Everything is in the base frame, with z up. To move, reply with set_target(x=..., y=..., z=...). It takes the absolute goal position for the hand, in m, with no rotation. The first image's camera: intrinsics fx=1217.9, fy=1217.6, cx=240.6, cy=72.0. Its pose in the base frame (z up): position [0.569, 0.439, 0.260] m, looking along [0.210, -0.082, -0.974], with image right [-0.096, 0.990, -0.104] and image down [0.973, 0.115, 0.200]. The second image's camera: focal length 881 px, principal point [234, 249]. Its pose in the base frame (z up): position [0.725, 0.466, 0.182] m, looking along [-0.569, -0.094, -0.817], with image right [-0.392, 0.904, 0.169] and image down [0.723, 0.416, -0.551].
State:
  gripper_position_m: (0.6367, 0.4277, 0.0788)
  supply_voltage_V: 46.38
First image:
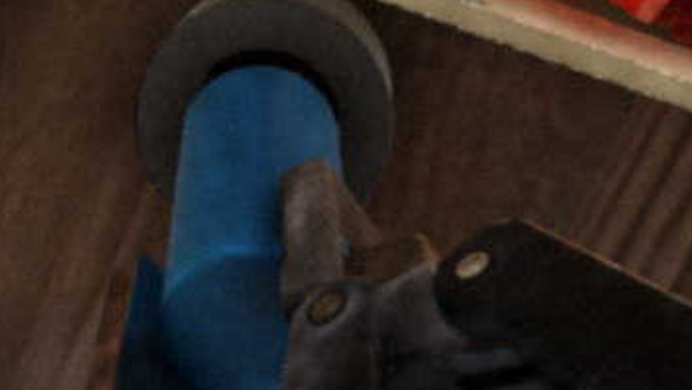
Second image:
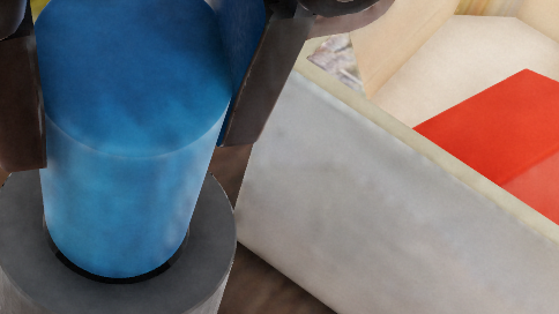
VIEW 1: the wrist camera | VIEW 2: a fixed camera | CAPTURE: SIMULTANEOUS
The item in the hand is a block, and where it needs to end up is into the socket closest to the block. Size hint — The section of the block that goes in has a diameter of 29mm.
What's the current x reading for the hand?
0.6367
